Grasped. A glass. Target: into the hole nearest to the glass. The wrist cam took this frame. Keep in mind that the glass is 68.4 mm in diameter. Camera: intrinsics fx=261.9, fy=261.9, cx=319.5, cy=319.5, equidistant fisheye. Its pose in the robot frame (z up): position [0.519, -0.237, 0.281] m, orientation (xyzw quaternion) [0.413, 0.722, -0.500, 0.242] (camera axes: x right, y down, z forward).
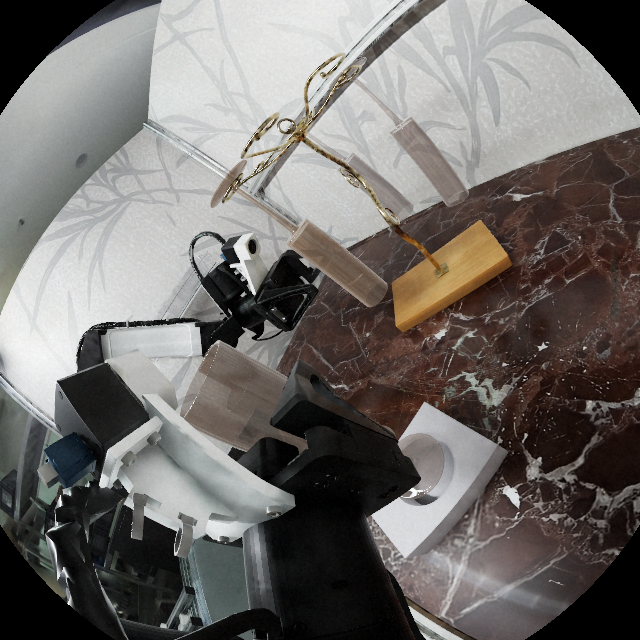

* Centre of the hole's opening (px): (421, 471)
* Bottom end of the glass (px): (413, 465)
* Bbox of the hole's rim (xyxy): [392, 437, 454, 505]
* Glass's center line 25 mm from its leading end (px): (399, 462)
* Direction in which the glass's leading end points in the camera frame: [0.76, 0.52, 0.40]
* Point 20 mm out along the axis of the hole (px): (410, 468)
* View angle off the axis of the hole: 32 degrees
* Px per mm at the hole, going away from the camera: 0.8
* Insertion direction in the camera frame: [0.76, 0.52, 0.38]
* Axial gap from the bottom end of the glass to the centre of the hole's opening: 9.5 mm

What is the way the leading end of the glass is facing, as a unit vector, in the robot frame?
[0.00, -0.02, -1.00]

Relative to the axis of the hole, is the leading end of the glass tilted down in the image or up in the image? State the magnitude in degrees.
1 degree up

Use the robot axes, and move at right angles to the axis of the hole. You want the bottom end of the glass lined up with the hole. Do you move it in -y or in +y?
+y

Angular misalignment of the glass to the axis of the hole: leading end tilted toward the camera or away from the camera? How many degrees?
1 degree away

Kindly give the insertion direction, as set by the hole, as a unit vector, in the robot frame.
[0.00, 0.00, -1.00]

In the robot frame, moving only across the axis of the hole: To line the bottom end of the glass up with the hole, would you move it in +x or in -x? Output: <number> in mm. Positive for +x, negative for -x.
1.0

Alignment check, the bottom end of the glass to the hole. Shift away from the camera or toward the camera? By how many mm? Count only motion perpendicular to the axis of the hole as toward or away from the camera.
4.9 mm toward

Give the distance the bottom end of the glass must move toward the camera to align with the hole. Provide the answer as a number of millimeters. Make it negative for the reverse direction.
4.9
